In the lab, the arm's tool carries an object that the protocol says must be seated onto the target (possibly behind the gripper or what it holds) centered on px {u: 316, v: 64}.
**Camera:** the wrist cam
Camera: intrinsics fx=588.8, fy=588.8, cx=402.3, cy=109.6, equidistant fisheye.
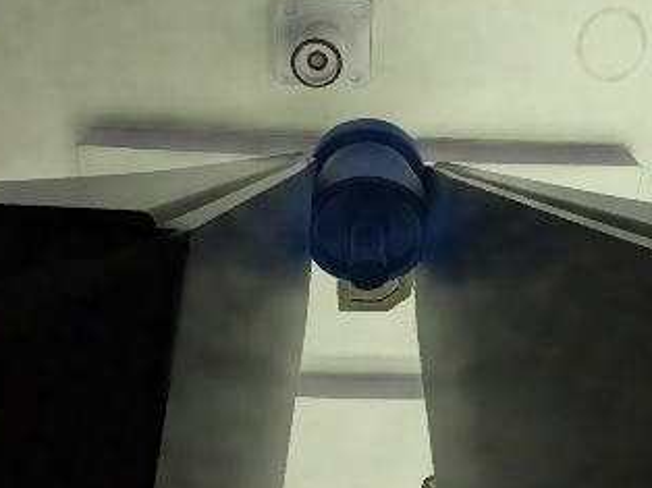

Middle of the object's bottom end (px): [366, 170]
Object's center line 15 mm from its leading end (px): [367, 233]
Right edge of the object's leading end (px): [423, 177]
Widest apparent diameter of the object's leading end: 116 px
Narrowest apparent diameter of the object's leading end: 103 px
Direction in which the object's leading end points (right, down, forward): [-0.06, -0.35, 0.94]
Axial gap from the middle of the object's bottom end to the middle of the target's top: 0.0242 m
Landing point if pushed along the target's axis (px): [366, 105]
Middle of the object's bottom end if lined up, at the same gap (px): [300, 118]

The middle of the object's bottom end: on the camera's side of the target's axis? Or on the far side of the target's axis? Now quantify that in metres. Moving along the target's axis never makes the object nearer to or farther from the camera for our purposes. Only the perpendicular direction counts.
0.0060 m to the far side

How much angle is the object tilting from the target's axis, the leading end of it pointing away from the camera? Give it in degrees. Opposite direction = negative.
0
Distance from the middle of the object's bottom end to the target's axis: 0.0108 m
